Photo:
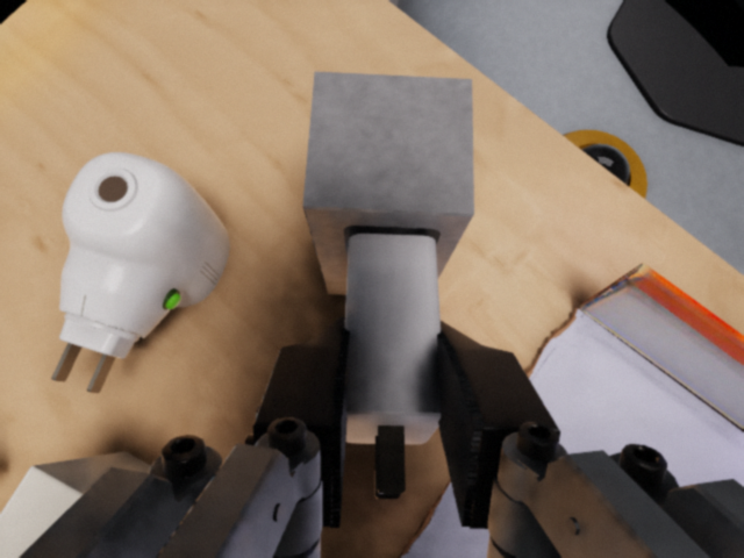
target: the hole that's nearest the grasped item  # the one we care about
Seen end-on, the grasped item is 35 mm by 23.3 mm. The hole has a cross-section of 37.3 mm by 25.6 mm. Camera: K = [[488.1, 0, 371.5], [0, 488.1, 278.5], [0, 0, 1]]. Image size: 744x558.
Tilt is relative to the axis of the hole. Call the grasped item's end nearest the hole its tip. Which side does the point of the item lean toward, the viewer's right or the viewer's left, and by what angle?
The viewer's left, 2°
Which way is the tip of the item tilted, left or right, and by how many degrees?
Left, 2 degrees
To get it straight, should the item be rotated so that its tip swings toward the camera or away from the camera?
Toward the camera
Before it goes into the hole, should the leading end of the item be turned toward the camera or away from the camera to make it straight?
toward
